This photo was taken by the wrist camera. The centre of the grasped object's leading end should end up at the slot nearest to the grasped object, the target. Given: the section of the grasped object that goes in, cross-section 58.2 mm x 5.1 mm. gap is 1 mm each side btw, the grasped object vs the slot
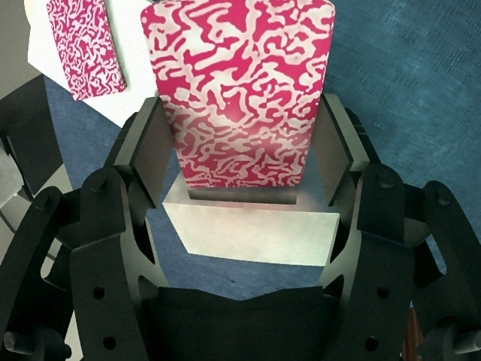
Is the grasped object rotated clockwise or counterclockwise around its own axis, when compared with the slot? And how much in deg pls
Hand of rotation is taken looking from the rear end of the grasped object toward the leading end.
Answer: 10° counterclockwise

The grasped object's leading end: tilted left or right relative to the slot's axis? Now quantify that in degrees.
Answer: 5° left

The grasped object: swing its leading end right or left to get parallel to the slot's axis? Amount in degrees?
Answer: 5° right

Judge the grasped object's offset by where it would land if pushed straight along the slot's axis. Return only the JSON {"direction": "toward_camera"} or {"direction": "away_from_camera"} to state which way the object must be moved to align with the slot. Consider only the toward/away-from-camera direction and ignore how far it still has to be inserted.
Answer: {"direction": "toward_camera"}

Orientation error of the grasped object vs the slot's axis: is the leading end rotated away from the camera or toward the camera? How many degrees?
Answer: 11° away

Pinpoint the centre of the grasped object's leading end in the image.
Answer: [243, 184]

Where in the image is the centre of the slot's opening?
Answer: [237, 197]

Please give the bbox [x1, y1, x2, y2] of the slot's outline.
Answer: [182, 189, 296, 205]

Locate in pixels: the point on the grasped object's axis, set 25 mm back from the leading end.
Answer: [242, 148]

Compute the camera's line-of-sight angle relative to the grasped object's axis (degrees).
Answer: 38

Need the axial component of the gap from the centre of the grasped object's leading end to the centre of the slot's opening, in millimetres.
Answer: 5

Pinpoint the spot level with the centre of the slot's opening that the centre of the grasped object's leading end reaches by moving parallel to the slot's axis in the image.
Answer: [244, 190]

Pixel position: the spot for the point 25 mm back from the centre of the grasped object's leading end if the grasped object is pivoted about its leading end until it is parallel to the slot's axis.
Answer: [236, 142]
